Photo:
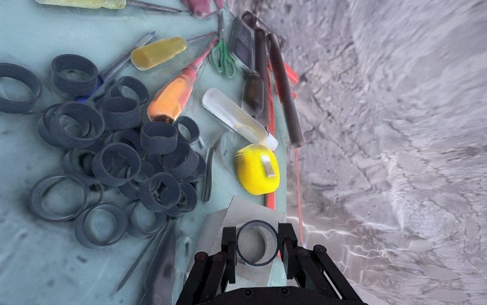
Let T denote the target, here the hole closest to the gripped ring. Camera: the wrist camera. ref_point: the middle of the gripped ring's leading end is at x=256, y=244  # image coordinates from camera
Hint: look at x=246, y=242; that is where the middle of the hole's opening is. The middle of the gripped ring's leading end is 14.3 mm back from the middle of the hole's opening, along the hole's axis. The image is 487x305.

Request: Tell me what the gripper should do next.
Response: Swing the gripped ring's back end 11° away from the camera, pivoting on its leading end. Move the gripped ring 0.77 cm left and 0.36 cm away from the camera. Then slide it straight in.
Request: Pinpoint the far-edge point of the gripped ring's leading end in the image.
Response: x=262, y=224
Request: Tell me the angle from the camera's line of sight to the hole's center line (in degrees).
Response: 18°
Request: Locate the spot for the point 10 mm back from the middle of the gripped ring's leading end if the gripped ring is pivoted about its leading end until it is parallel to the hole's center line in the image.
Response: x=258, y=240
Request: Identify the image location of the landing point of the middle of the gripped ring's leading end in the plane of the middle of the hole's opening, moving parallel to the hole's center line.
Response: x=254, y=250
